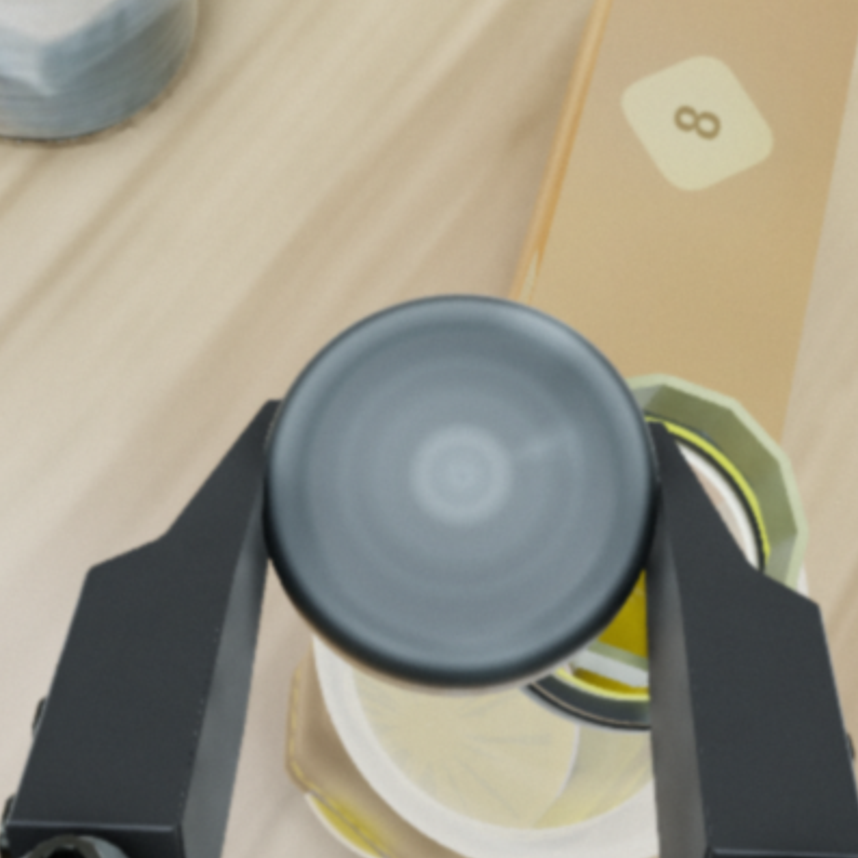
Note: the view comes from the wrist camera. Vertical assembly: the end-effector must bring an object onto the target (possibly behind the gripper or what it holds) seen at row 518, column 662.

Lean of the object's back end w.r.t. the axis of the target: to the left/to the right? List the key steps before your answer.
Leading end at (459, 502)
10 mm back along its center line: (461, 482)
If it were straight, that would be at (474, 477)
The difference has a component of 13.0 px to the left
At about 9.88 px/mm, that's 13.0 / 9.88 = 1.3 mm
Its back end leans asin(1.3 / 10) = 7° that way, so its leading end points to the right
Final answer: Left
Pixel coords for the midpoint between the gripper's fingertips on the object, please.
(466, 423)
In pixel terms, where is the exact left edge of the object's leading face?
(266, 497)
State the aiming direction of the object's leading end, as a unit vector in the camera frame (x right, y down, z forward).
[-0.06, 0.29, 0.96]
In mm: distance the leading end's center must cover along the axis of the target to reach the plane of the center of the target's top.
6.0 mm
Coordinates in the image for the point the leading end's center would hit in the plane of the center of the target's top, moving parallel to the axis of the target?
(452, 515)
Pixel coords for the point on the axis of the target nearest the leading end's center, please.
(677, 505)
